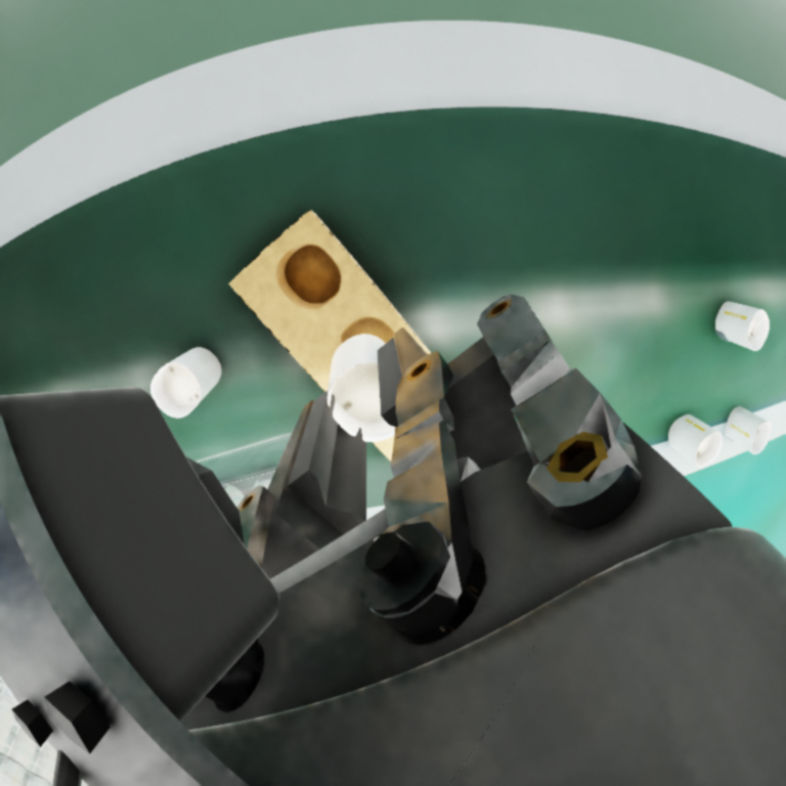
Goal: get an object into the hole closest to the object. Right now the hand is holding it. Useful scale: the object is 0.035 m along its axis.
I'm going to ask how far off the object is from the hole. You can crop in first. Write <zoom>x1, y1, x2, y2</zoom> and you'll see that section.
<zoom>280, 260, 440, 420</zoom>
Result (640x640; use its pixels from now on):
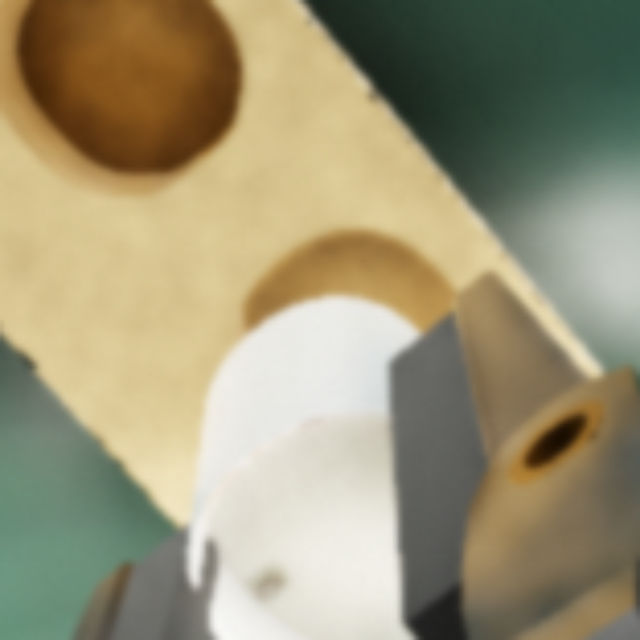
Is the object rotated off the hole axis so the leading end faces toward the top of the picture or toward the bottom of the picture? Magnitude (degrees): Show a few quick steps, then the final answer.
Leading end at (346, 432)
30 mm back along its center line: (365, 554)
If it were straight, that would be at (350, 529)
The difference has a component of 25.8 px toward the bottom of the picture
At about 10.82 px/mm, that's 25.8 / 10.82 = 2.4 mm
Its back end leans asin(2.4 / 30) = 5° that way, so its leading end points toward the top of the picture
Answer: up, 5°
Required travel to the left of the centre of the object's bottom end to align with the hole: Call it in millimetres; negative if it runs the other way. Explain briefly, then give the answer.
Leading end at (346, 432), hole at (362, 358)
Gap along the axis ≈ 30.5 mm
Pushed straight in, it lands at (344, 362)
Its miss has a component of 18.1 px to the left
Scale that way ≈ 8.17 px/mm
Offset = 18.1 / 8.17 = 2.2 mm
Answer: -2.2
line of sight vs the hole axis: 14°
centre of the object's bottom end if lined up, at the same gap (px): (368, 427)
